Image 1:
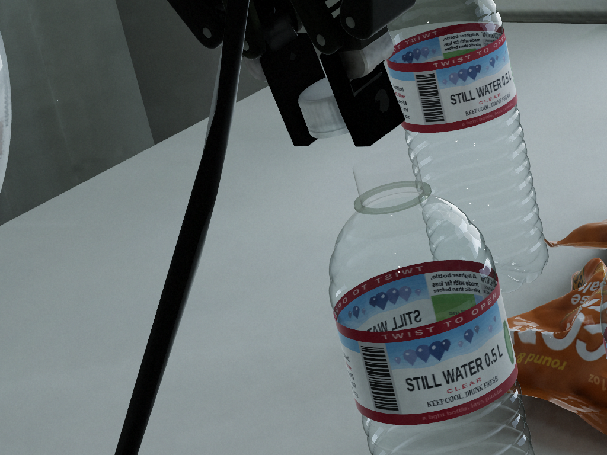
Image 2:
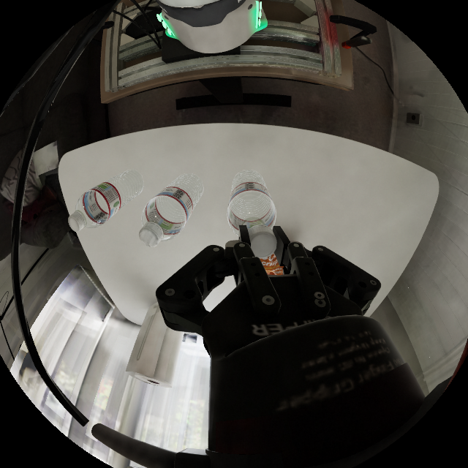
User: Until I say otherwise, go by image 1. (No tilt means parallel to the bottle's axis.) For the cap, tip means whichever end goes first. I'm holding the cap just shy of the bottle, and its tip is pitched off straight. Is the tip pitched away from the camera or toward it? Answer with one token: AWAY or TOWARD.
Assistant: AWAY
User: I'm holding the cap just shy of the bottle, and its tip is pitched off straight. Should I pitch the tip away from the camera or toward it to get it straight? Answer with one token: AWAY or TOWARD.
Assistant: TOWARD
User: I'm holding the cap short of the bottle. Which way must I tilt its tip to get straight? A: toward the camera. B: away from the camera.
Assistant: A
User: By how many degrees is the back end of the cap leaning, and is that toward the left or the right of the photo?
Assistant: 7.2°, toward the left.
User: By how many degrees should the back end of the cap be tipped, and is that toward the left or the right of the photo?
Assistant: 7.2°, toward the right.
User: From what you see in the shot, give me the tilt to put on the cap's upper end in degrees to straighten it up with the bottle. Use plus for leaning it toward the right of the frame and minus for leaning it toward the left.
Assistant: 7.2°
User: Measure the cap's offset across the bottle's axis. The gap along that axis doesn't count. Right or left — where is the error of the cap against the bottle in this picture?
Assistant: Left
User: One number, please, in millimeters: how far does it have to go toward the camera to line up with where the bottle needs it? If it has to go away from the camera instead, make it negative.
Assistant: -5 mm
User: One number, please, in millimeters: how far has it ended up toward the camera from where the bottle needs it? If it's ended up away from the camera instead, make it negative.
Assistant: +5 mm
